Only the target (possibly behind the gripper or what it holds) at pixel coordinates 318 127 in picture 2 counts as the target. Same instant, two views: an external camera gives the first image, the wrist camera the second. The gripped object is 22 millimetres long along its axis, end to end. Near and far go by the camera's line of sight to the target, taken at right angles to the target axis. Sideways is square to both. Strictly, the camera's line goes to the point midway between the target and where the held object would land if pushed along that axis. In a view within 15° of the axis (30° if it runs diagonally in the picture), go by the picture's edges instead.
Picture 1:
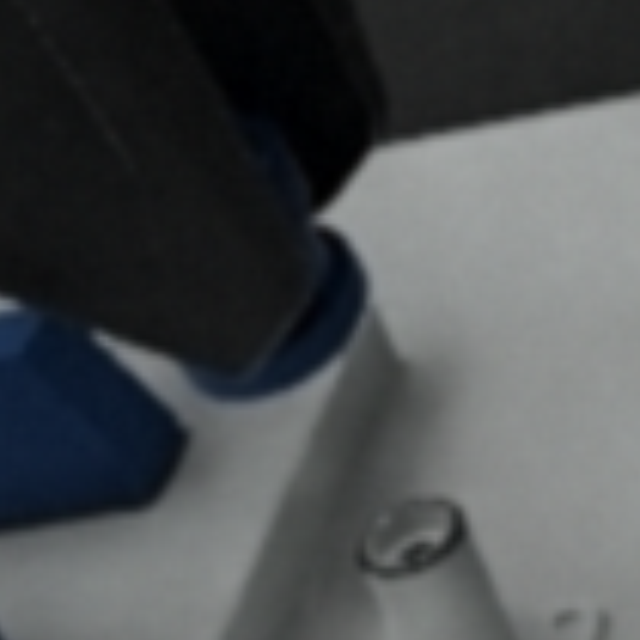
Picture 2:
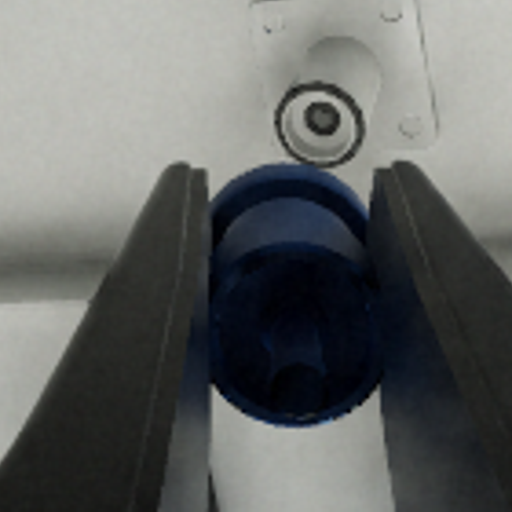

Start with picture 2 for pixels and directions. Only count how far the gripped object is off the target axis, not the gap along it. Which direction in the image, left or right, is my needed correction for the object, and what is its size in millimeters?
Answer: Left, 1.3 mm

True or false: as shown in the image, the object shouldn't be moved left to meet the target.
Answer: False

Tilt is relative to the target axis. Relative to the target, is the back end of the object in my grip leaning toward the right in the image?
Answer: Yes

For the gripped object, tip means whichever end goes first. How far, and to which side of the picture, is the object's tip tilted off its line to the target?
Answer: 11° to the left

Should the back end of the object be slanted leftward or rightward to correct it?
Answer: It should be slanted leftward.

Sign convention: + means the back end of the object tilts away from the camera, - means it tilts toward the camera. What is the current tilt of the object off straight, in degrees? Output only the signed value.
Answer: -7

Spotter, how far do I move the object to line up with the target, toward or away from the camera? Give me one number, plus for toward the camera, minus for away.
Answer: +2.5 mm

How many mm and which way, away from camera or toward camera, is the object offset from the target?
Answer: 2.5 mm away from the camera.
